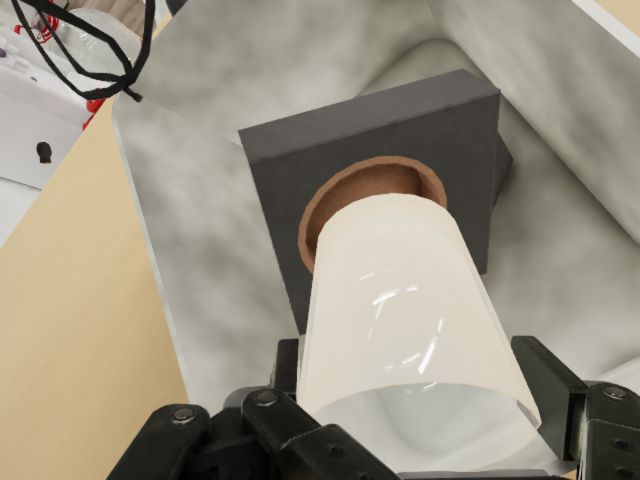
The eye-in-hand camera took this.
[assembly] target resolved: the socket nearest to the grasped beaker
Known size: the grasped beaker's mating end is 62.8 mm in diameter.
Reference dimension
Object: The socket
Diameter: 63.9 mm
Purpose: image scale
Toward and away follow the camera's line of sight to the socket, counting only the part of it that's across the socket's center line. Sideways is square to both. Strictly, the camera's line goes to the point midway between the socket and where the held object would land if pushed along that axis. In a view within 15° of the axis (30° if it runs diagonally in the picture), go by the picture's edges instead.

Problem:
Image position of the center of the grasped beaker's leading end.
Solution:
(387, 247)
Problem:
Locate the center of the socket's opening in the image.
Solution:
(374, 228)
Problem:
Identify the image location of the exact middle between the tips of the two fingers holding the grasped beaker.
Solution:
(400, 353)
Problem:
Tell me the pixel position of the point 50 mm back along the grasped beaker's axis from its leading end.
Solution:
(401, 351)
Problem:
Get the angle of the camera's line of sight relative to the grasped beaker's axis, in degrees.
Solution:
47.1°
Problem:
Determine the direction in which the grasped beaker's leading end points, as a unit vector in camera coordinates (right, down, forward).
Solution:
[0.00, -0.71, 0.70]
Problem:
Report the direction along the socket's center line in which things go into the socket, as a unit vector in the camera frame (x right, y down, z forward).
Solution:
[-0.27, -0.57, 0.78]
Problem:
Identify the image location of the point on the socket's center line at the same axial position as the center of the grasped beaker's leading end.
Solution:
(387, 247)
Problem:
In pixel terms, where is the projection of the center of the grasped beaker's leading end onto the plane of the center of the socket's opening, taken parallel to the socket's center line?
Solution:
(374, 228)
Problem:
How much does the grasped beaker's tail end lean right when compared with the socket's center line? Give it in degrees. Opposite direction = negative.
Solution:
-18.2
